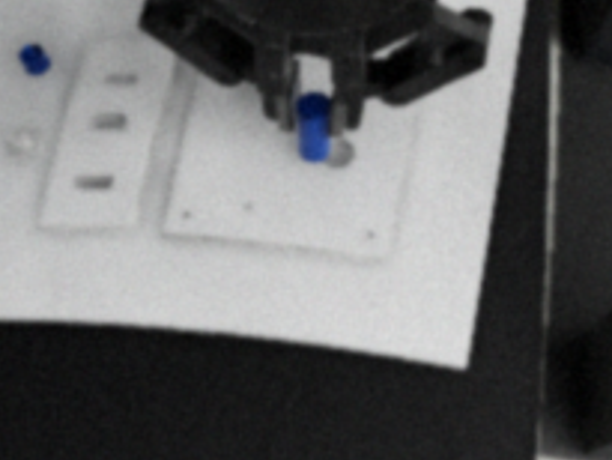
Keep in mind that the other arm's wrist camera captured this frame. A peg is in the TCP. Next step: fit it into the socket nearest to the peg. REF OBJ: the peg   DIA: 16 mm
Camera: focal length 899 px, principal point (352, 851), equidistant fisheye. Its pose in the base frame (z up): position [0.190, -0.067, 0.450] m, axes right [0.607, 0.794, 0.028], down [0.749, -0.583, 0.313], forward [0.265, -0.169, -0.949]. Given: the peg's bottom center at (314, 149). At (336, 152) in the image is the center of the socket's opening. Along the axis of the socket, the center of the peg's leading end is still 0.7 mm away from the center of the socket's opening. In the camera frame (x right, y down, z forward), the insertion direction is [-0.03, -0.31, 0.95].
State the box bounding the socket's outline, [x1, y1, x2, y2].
[319, 138, 354, 167]

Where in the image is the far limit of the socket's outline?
(336, 138)

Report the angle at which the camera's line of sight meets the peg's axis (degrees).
27

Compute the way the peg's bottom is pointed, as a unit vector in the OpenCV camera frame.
[-0.04, -0.31, 0.95]

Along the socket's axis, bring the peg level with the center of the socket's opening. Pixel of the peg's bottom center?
(314, 150)

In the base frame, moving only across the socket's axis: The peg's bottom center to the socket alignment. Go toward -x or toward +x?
+x

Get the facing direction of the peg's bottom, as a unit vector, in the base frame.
[0.00, -0.01, -1.00]

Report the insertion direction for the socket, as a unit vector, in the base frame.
[0.00, 0.00, -1.00]
